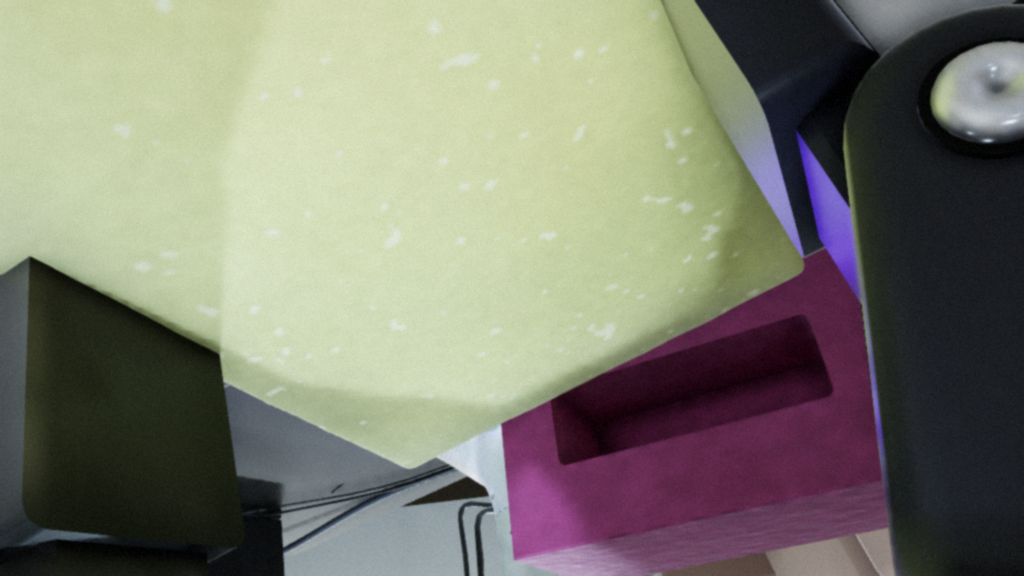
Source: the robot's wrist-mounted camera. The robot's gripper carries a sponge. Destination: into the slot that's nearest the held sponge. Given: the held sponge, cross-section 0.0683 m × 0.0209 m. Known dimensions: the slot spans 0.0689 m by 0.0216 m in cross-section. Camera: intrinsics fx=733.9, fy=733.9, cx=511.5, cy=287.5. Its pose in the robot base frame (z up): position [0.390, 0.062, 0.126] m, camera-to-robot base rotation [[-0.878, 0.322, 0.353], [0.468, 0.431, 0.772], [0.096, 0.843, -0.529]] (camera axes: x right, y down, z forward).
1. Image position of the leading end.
(575, 328)
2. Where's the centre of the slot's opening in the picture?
(678, 392)
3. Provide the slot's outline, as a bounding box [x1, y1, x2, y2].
[549, 312, 835, 467]
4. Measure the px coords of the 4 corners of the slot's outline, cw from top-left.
(549, 390), (806, 312), (835, 394), (559, 467)
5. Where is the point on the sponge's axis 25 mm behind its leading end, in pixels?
(501, 250)
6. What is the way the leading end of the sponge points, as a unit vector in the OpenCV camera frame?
[0.46, 0.45, 0.77]
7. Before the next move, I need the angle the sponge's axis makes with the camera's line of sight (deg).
34°
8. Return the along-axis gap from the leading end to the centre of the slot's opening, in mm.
74.5 mm
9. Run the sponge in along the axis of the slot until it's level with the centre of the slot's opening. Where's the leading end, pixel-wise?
(701, 450)
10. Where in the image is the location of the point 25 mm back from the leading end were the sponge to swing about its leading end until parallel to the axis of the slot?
(499, 254)
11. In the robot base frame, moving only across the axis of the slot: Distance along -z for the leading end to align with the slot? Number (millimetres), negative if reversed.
15.6
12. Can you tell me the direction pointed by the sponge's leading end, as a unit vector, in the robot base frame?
[0.01, 1.00, 0.02]
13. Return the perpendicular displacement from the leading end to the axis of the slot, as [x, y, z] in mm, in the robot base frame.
[2.3, 0.0, -15.6]
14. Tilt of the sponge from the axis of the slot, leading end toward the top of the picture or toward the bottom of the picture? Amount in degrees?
Down, 1°
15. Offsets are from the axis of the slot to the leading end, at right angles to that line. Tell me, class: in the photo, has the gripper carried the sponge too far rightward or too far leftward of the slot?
It has carried it too far rightward.
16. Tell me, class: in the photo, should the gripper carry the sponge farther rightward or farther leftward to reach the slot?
It should carry it farther leftward.
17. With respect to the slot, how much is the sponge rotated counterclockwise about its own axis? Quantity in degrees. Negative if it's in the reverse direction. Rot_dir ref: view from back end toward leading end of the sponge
11
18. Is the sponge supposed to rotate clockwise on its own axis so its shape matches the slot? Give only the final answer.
Yes
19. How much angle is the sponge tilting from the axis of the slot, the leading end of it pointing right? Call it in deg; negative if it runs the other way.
-1
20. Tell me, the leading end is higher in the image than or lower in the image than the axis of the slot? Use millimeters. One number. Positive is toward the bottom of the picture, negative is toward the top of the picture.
15.2
